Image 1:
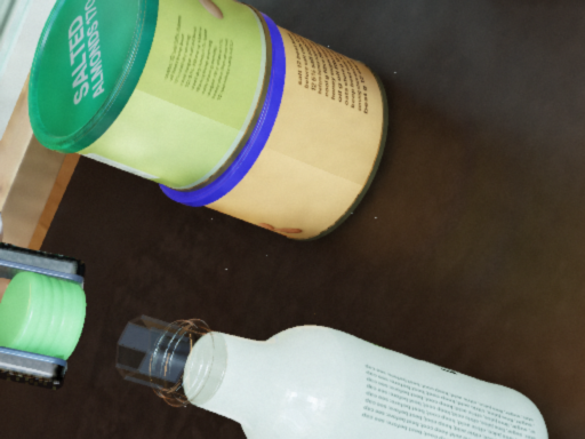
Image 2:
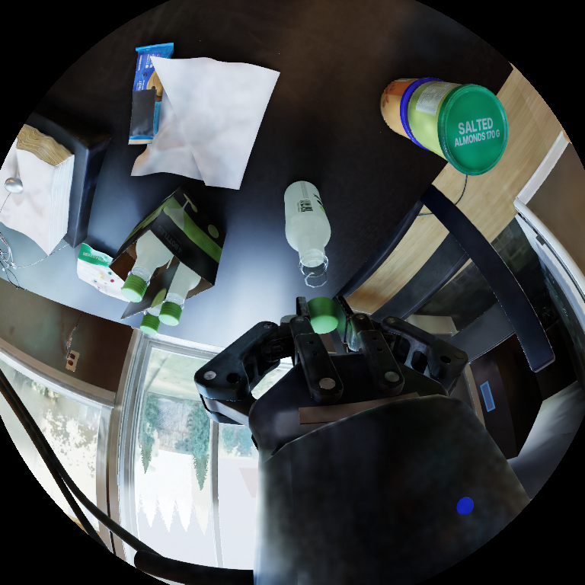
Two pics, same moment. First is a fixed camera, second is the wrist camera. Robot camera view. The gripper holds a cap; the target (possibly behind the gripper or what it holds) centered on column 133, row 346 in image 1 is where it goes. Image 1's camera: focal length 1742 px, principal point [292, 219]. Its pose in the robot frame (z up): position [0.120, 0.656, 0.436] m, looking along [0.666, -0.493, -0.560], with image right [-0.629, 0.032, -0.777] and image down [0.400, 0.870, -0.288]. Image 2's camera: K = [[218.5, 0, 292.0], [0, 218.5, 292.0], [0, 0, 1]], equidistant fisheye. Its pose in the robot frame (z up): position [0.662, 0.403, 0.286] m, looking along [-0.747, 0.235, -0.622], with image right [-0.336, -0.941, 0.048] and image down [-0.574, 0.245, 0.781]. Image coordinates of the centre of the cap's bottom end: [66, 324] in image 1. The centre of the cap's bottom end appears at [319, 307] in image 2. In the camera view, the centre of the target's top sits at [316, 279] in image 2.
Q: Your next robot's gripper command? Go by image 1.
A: Tilt the cap's tail end 6 deg toward the viewer, pivoting on its leading end. Move the cap 3.3 mm away from the viewer. Then push it straight on.
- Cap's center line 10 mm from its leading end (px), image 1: [36, 316]
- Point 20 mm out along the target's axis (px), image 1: [78, 330]
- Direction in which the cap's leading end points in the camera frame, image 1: [0.83, 0.27, 0.48]
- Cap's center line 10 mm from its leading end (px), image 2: [321, 317]
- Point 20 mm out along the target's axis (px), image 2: [319, 298]
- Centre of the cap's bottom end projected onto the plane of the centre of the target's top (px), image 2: [316, 282]
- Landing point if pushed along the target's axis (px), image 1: [139, 346]
